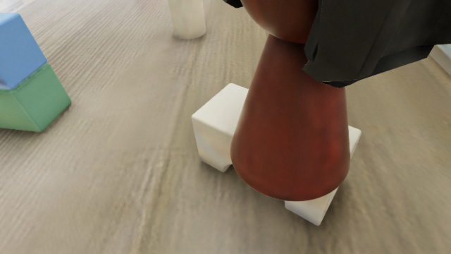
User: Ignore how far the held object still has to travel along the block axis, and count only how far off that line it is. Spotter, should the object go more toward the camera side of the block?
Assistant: No
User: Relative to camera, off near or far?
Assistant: Near
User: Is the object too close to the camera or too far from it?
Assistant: Too close
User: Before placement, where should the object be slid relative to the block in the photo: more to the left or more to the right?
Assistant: It should be slid more to the left.
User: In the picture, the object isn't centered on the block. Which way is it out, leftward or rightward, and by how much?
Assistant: Rightward, 7 mm
